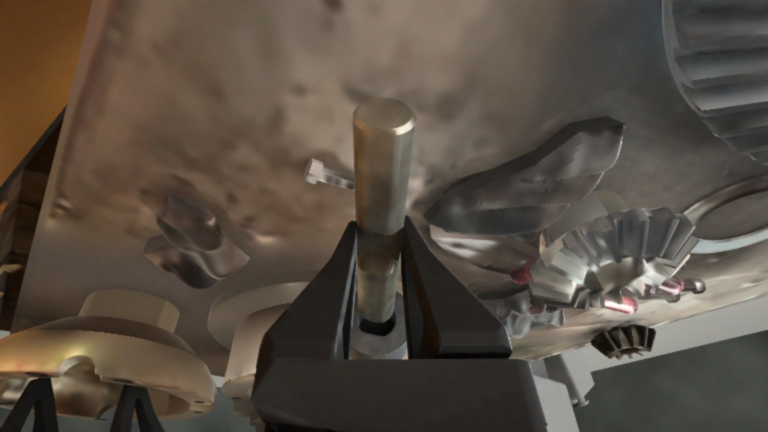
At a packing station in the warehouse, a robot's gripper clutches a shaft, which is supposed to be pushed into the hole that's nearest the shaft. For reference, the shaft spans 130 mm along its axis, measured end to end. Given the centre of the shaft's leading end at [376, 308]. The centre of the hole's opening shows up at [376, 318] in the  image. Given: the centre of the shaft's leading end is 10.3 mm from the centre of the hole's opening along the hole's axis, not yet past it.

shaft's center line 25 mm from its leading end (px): [377, 286]
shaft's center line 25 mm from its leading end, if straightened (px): [375, 288]
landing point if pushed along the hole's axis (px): [376, 315]
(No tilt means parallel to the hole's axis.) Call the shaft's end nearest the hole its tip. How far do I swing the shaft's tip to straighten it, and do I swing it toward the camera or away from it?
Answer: 3°, away from the camera
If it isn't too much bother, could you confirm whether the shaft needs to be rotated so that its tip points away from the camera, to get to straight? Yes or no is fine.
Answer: Yes
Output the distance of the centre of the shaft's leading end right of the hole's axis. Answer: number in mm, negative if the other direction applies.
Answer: 0
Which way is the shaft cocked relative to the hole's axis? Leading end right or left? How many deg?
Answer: 1° left
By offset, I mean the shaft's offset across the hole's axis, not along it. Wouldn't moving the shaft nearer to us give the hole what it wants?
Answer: Yes
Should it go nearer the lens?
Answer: Yes
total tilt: 3°
